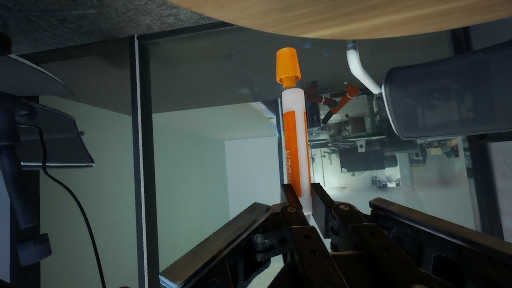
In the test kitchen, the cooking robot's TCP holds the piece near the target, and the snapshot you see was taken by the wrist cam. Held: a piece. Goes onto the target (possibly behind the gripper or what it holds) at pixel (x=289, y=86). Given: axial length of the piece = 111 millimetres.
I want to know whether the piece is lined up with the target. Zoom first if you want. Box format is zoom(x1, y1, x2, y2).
zoom(240, 40, 340, 140)
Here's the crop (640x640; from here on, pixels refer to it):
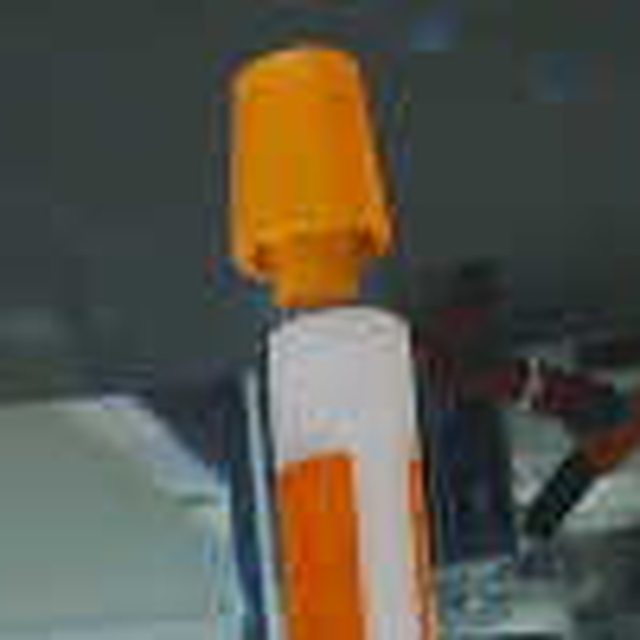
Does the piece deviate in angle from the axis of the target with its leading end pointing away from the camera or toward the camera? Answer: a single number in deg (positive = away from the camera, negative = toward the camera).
5
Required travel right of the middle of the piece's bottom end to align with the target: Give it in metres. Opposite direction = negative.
-0.0021
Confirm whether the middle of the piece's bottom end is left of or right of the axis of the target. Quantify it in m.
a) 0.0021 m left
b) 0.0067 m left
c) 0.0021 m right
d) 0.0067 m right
c
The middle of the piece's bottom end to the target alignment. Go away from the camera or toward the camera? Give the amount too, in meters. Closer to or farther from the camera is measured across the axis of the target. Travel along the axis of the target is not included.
Hard to tell from this view: probably between 0.0070 m toward and 0.0040 m away. A closer look or another angle would help.
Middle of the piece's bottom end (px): [336, 335]
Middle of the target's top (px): [316, 298]
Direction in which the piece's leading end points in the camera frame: [-0.05, -0.99, 0.16]
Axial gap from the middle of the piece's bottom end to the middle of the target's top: 0.0050 m
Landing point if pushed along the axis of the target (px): [333, 295]
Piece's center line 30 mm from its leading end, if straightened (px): [359, 575]
